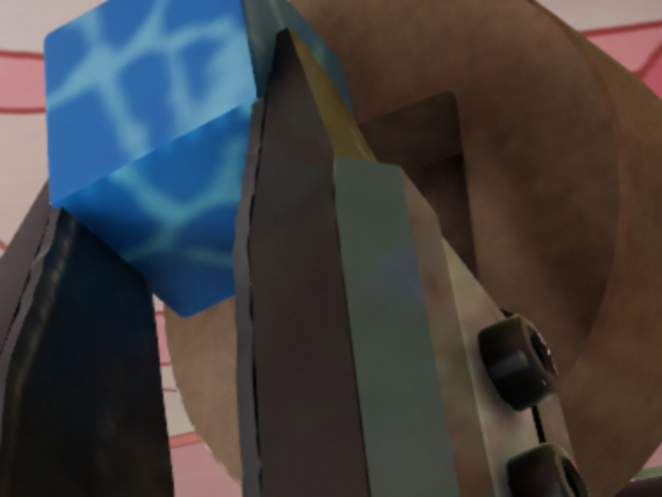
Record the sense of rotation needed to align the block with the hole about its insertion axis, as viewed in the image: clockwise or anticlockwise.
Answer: clockwise
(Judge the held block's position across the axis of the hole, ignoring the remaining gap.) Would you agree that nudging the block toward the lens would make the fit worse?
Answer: No
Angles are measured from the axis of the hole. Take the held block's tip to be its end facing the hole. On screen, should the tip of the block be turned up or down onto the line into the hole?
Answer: up
